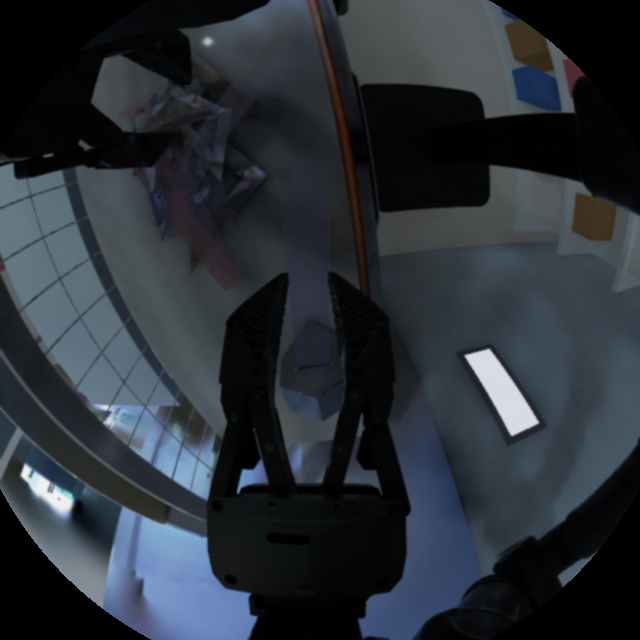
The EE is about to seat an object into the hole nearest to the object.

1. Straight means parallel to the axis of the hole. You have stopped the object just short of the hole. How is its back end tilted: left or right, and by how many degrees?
Right, 7°

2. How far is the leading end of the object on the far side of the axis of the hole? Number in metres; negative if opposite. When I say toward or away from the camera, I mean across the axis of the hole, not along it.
0.000

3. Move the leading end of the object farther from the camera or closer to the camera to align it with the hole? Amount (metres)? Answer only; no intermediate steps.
0.000 m

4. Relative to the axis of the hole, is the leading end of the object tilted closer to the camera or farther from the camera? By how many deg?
5 deg farther

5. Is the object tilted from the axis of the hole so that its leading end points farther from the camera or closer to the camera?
farther

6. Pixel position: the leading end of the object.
[312, 364]

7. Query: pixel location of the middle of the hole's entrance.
[313, 366]

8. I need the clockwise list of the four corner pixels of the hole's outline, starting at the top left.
[297, 367], [329, 362], [329, 364], [297, 369]

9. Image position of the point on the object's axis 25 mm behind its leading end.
[311, 344]

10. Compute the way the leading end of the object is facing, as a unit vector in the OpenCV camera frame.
[0.01, 0.78, 0.62]

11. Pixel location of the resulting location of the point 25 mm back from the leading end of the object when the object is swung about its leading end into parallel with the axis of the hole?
[307, 343]

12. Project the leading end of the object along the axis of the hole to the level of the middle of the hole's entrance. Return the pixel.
[313, 366]

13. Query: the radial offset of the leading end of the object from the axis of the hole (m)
0.001
